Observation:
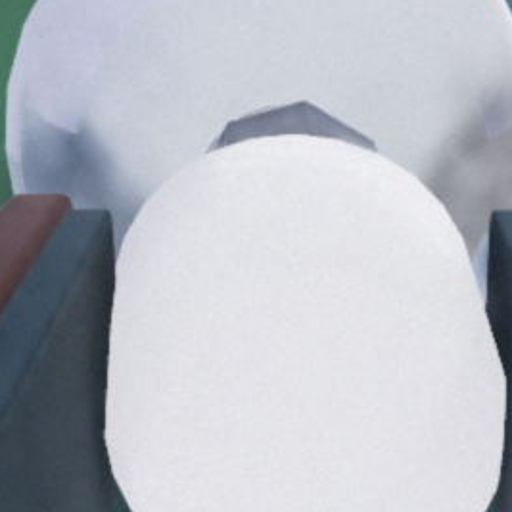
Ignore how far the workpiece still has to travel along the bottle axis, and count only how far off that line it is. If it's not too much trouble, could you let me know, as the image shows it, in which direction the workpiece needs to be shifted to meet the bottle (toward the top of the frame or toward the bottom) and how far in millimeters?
Toward the bottom of the frame, 3.7 mm
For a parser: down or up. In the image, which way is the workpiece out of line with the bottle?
up
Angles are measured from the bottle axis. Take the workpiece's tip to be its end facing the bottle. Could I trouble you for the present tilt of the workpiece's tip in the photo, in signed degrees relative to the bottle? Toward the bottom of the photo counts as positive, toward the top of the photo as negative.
-13°
